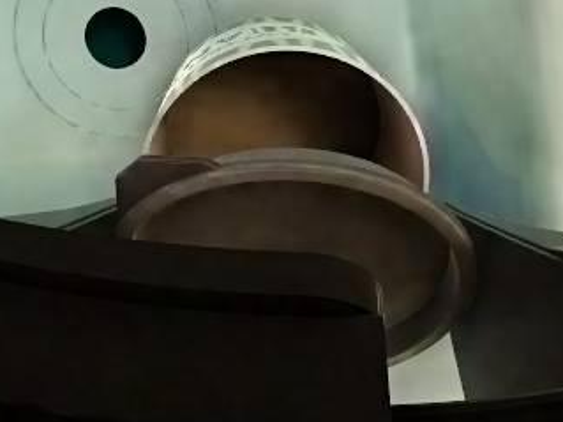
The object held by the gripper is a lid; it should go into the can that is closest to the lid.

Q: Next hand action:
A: Swing the lid's back end 10° right and 23° to the near side, pivoting on its leading end. Shift the lid 1.5 mm right and 7.4 mm to the near side. Then slide it straight in.
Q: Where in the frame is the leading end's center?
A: (292, 257)
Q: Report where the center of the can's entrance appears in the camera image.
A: (286, 185)
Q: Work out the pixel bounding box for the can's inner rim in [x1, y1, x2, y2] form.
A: [145, 51, 423, 303]
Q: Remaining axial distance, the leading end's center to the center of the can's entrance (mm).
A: 20.9 mm
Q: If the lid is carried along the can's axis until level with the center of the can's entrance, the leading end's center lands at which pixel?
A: (285, 216)
